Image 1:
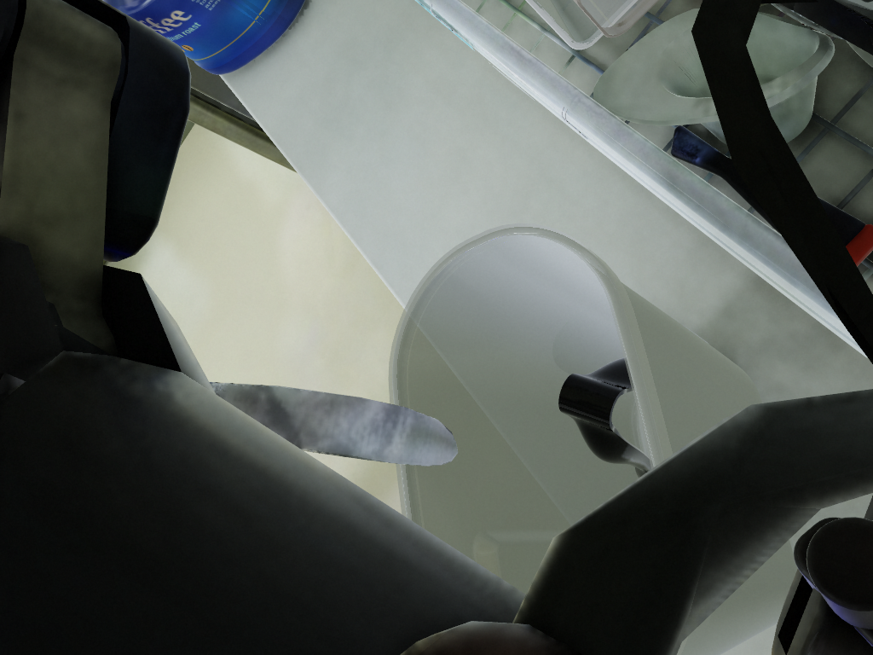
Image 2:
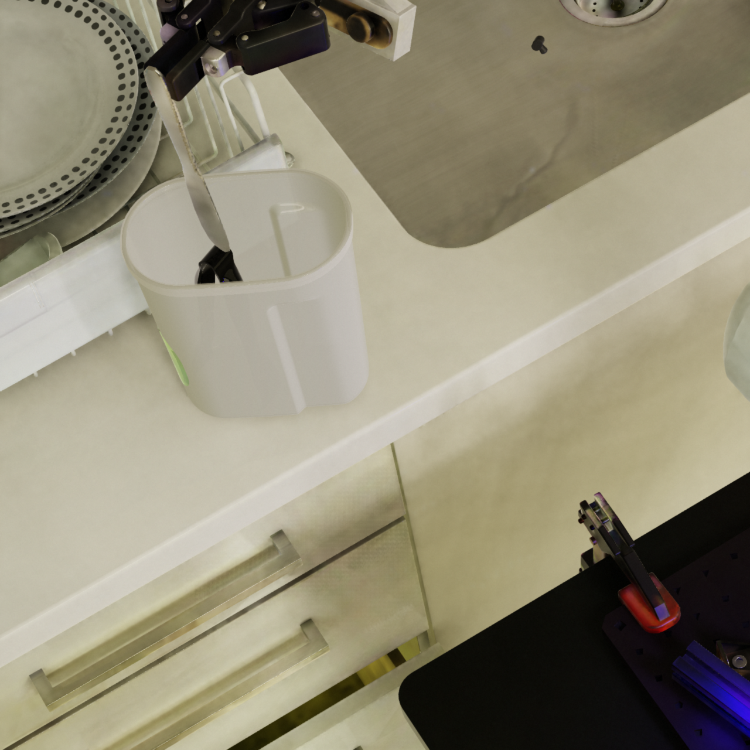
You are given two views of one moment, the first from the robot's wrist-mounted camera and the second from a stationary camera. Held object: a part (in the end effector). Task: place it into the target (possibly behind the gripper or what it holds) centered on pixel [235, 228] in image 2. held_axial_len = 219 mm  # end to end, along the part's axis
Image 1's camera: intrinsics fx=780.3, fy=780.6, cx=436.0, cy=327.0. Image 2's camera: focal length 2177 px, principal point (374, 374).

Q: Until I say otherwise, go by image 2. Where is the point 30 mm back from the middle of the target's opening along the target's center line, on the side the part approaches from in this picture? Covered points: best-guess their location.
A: (228, 203)

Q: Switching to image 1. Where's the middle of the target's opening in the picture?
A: (513, 456)

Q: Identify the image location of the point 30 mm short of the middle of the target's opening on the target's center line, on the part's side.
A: (462, 449)

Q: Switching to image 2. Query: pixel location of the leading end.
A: (225, 251)

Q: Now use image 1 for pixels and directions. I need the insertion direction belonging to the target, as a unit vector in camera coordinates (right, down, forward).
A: [0.60, 0.21, 0.77]

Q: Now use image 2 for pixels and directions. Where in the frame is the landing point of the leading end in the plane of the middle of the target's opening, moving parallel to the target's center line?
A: (225, 253)

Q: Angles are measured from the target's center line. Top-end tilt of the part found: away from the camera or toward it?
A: The top end is tilted 3.8° toward the camera.

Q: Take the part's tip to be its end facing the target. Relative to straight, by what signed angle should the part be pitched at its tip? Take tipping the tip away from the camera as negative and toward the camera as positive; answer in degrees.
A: +3.8°

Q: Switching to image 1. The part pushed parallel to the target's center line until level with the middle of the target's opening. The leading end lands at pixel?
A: (460, 452)

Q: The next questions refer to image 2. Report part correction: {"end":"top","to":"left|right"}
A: {"end":"top","to":"right"}

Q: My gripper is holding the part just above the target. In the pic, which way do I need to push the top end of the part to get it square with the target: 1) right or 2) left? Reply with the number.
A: 1

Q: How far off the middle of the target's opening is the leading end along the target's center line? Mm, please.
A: 2 mm

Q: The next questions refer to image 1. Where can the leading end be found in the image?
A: (456, 451)

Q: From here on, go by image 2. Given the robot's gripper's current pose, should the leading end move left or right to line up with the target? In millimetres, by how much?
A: Right, 12 mm

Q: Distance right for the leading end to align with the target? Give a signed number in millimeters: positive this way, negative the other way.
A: 12

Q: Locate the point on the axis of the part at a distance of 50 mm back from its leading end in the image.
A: (210, 213)

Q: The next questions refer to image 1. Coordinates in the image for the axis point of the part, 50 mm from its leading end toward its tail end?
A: (350, 436)

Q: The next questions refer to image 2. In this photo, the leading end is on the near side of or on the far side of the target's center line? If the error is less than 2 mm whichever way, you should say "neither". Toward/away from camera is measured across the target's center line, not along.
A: Near side

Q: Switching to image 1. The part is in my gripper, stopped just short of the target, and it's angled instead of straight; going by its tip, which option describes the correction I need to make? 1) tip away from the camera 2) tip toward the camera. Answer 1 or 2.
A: 1

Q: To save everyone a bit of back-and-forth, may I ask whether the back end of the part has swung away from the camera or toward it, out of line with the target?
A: Away
